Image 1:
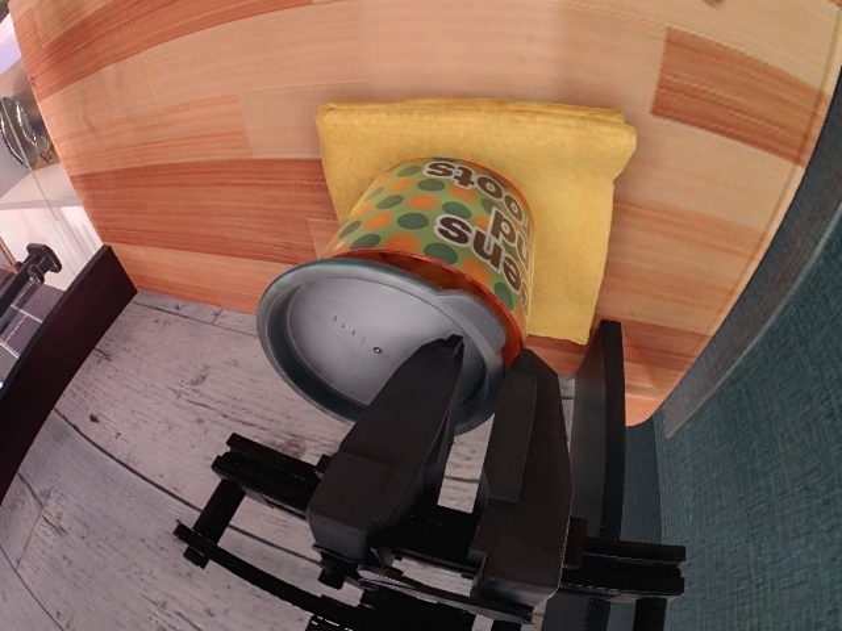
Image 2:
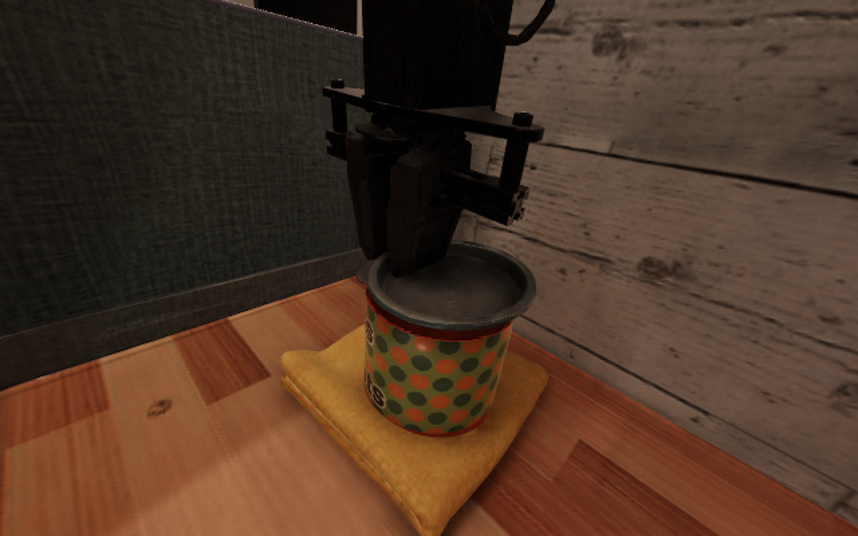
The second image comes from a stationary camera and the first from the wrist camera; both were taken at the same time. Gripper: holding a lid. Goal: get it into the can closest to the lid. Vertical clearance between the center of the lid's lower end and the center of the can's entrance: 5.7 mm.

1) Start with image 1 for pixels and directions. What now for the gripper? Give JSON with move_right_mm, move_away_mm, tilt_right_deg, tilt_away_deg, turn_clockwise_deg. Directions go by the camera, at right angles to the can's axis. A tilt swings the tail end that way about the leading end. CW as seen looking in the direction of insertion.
{"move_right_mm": 5.4, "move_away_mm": -0.1, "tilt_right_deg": 0, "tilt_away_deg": 5, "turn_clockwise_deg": 0}

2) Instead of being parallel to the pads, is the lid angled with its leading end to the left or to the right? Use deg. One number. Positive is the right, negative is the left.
-5
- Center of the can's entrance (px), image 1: x=405, y=343
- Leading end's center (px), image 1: x=380, y=352
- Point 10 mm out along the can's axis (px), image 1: x=394, y=373
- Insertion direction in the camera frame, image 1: [0.26, -0.72, 0.64]
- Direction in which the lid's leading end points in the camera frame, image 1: [0.23, -0.67, 0.71]
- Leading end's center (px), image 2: x=450, y=287
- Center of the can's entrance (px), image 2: x=441, y=292
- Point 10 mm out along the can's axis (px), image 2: x=444, y=272
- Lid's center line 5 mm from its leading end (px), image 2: x=450, y=276
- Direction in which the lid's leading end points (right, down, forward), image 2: [-0.03, 0.88, 0.48]
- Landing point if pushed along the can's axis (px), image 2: x=448, y=299
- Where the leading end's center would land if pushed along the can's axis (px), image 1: x=386, y=336

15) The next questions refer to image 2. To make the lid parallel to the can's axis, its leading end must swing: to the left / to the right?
Left
